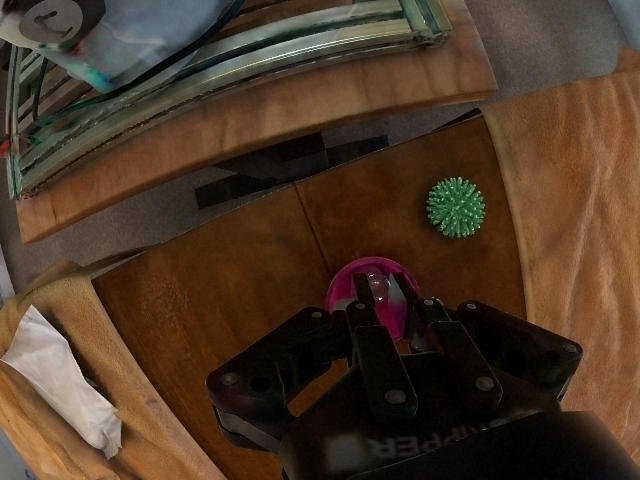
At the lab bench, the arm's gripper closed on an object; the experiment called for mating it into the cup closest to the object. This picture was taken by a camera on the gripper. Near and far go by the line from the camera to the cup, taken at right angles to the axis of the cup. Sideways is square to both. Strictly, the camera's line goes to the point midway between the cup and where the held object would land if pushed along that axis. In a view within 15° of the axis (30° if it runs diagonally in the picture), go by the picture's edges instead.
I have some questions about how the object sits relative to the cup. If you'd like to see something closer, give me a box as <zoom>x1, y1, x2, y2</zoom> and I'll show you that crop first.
<zoom>260, 150, 510, 400</zoom>
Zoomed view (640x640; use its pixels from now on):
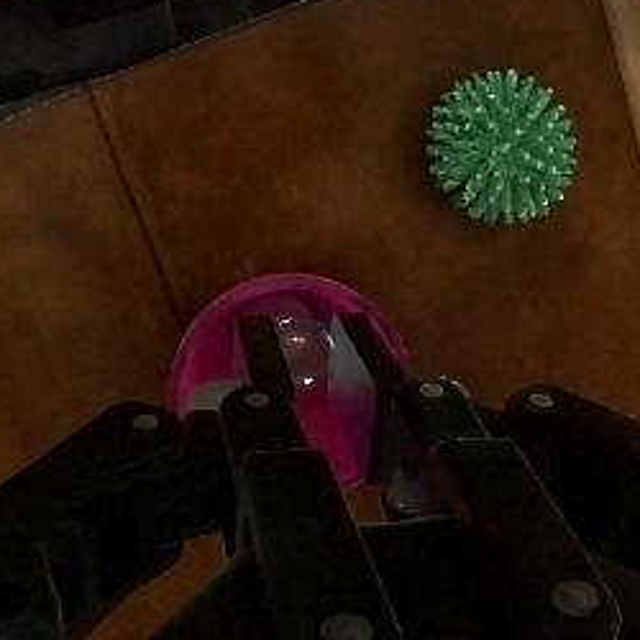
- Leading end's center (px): (296, 347)
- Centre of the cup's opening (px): (292, 400)
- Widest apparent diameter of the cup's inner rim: 226 px
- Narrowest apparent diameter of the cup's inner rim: 207 px
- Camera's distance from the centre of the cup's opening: 18.6 cm
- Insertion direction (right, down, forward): [0.04, -0.14, 0.99]
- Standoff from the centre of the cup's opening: 7.5 mm
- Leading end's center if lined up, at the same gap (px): (296, 411)
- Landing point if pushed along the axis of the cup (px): (291, 338)
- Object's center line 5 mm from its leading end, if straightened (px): (299, 354)
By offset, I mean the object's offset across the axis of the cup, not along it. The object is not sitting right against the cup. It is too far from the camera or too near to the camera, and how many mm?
Too near to the camera, by 14.2 mm.
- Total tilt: 12 degrees
